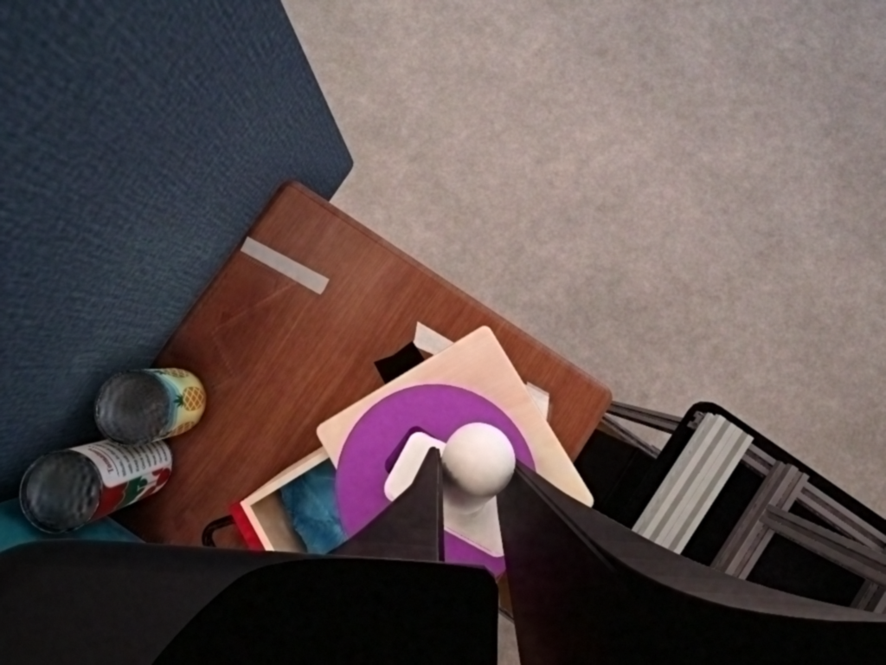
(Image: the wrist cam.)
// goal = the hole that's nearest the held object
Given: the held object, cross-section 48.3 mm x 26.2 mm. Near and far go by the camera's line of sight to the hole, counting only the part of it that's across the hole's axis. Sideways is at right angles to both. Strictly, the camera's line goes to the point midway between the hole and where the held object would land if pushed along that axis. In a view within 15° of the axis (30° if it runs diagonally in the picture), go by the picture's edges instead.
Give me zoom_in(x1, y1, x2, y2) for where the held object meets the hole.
zoom_in(270, 305, 630, 665)
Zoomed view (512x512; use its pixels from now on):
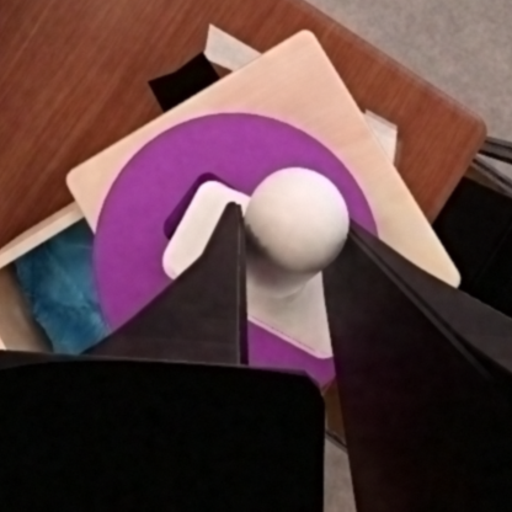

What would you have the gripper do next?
Tilt the held object's rear end 3° away from the viewer, pivoting on its leading end. Twist it 8° clockwise, as seen from its rear end. Move the held object 9.1 mm to the left and 16.6 mm away from the viewer. Then guide it straight in.

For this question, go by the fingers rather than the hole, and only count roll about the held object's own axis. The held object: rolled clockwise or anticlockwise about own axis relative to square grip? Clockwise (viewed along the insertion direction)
Clockwise
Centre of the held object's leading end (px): (263, 267)
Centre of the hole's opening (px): (241, 239)
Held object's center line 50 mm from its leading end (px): (302, 212)
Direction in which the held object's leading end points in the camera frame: [-0.12, 0.54, 0.83]
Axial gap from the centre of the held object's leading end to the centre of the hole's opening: 41.3 mm
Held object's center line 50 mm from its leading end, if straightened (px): (303, 199)
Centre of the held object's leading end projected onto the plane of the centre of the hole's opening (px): (243, 300)
